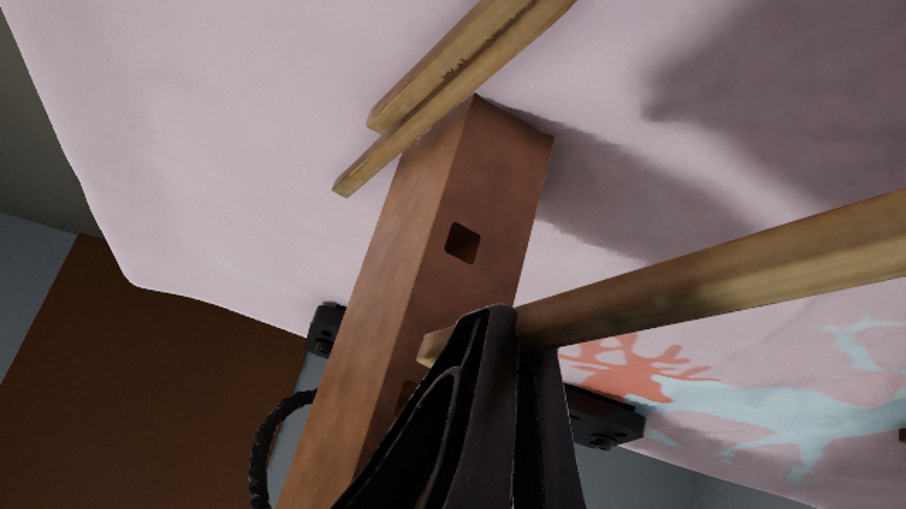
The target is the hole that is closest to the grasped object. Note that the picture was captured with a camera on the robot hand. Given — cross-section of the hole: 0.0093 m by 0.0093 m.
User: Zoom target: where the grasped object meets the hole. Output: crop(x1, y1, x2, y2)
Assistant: crop(280, 270, 460, 450)
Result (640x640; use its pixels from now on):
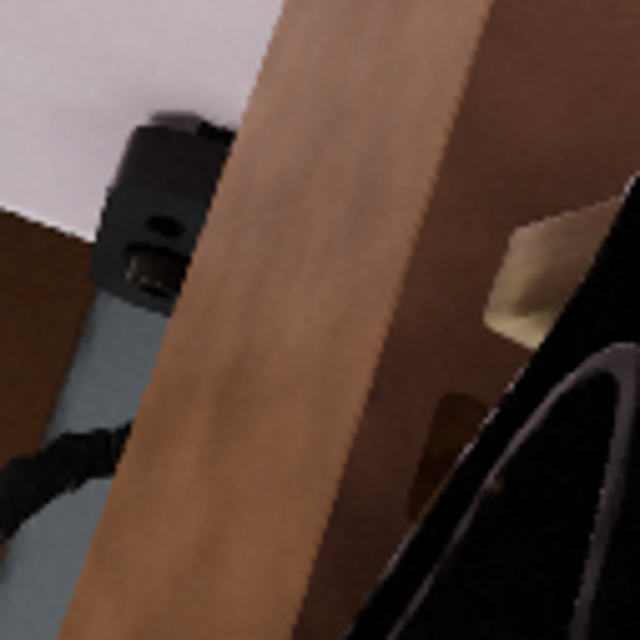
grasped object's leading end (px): (537, 298)
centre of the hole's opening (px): (482, 477)
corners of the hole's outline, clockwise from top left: (442, 385), (560, 435), (522, 569), (401, 521)
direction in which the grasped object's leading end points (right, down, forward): [-0.50, 0.24, 0.83]
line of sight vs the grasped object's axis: 29.4°
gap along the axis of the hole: 17.4 mm
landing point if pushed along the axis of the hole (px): (410, 336)

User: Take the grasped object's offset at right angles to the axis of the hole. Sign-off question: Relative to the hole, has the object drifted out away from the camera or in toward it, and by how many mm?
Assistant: In toward the camera, 2.9 mm

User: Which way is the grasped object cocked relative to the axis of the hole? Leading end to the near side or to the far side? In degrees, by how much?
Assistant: 0.3° to the far side
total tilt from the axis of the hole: 1.2°
